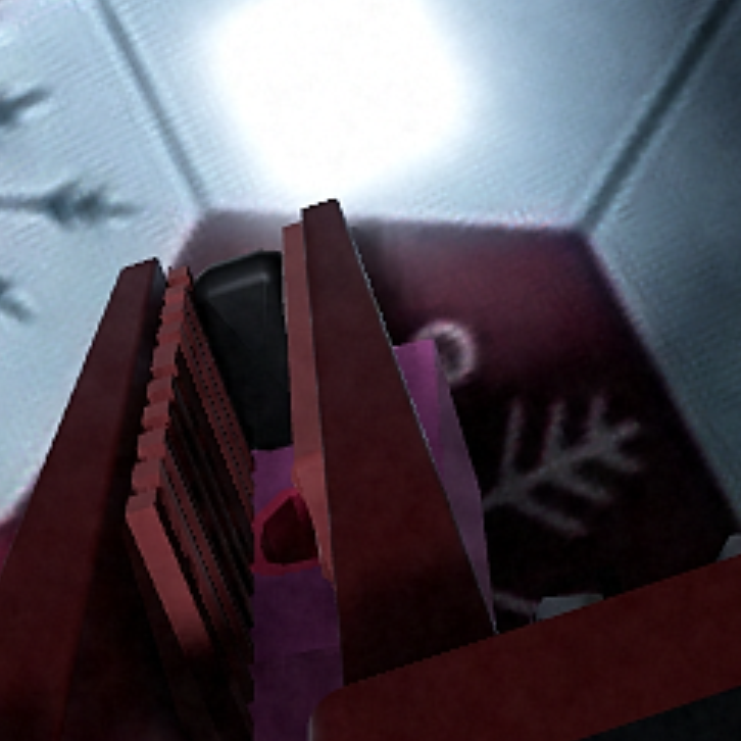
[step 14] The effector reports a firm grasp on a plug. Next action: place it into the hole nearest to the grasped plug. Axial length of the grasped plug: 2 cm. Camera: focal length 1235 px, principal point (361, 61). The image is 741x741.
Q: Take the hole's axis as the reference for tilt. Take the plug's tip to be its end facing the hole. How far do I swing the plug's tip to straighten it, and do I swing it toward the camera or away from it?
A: 8.6°, away from the camera
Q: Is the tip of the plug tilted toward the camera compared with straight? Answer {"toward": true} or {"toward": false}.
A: {"toward": true}
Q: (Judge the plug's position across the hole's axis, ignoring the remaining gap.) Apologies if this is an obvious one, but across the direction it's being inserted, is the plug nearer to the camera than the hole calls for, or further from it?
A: nearer
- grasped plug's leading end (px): (298, 438)
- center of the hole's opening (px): (326, 520)
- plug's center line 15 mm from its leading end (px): (250, 304)
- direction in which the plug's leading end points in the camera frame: [0.31, 0.93, 0.20]
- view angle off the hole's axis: 51.3 degrees
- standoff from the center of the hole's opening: 13.9 mm
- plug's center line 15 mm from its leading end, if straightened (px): (253, 313)
